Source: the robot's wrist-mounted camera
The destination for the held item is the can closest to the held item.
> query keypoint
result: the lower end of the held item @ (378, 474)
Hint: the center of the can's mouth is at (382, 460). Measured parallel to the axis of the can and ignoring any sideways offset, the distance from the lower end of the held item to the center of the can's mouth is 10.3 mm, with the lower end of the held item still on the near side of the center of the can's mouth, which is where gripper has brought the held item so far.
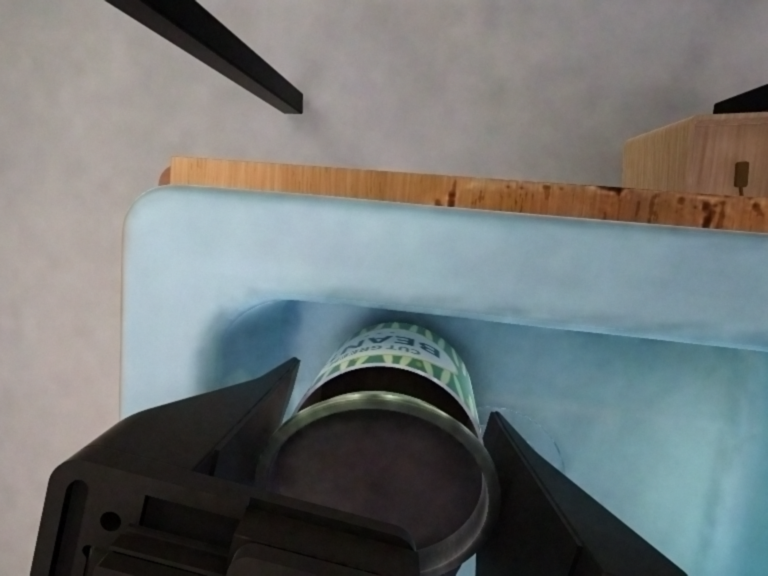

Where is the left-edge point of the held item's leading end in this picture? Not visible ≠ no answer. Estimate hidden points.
(278, 457)

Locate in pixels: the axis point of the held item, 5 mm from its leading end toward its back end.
(377, 488)

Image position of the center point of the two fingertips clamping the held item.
(392, 402)

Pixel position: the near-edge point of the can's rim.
(401, 368)

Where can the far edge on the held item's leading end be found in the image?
(362, 545)

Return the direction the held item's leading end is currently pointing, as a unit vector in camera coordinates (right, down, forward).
[0.07, -0.40, 0.91]

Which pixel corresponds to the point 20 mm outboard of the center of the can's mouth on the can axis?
(374, 497)

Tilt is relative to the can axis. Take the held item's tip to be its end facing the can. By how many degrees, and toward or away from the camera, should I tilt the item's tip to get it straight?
14 degrees, away from the camera.

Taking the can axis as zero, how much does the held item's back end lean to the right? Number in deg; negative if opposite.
4

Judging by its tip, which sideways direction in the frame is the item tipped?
Left

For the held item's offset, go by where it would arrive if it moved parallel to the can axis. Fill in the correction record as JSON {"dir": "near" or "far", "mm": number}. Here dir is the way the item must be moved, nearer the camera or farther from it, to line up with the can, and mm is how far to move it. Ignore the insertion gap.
{"dir": "far", "mm": 1.1}
